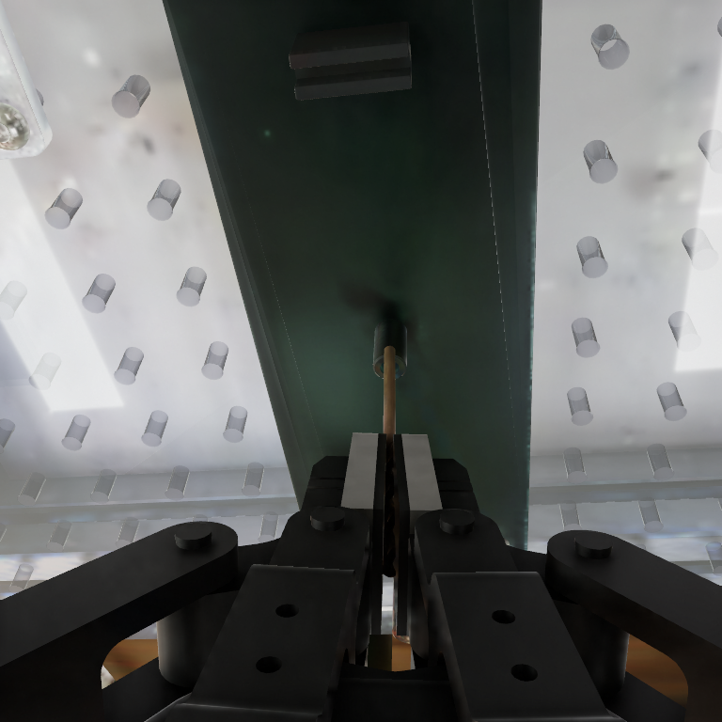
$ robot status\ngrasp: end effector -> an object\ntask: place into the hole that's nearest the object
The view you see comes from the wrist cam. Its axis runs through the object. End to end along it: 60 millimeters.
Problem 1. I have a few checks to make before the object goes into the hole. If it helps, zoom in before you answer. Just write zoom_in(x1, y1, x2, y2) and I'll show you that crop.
zoom_in(290, 300, 470, 480)
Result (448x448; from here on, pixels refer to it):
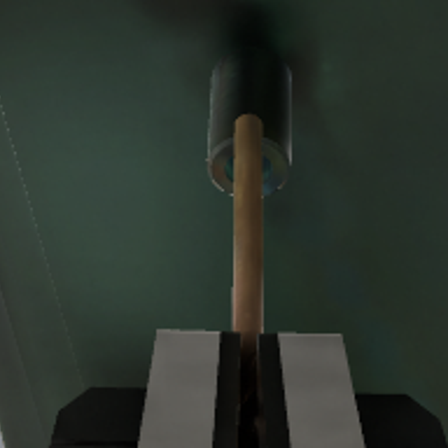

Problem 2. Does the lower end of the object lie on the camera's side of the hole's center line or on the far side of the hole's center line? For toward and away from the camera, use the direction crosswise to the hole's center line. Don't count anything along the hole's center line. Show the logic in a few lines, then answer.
Leading end at [248, 122], hole at [248, 169]
Gap along the axis ≈ 2.9 mm
Pushed straight in, it lands at [249, 103]
Its miss has a component of 66.7 px towards the camera
Scale that way ≈ 8.18 px/mm
Offset = 66.7 / 8.18 = 8.2 mm
=> Camera's side

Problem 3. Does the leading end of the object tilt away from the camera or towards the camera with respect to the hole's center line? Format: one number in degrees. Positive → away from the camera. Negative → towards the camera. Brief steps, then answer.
If it were straight, the object would be seen about 39° from end-on
It's seen about 40° from end-on
Its rear end leans 40 - 39 = 1° away from the camera, so its leading end points towards the camera
=> -1

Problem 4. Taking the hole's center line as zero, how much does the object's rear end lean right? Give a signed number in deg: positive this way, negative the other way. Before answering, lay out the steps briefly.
Leading end at [248, 122]
30 mm back along its center line: [247, 363]
If it were straight, that would be at [240, 362]
The difference has a component of 7.2 px right
At about 12.61 px/mm, that's 7.2 / 12.61 = 0.6 mm
Its rear end leans asin(0.6 / 30) = 1° that way, so its leading end points left
=> 1

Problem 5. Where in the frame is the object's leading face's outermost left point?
[234, 122]

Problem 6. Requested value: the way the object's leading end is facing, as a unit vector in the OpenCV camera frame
[0.03, -0.65, 0.76]

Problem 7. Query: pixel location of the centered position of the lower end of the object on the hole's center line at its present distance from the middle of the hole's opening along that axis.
[248, 189]
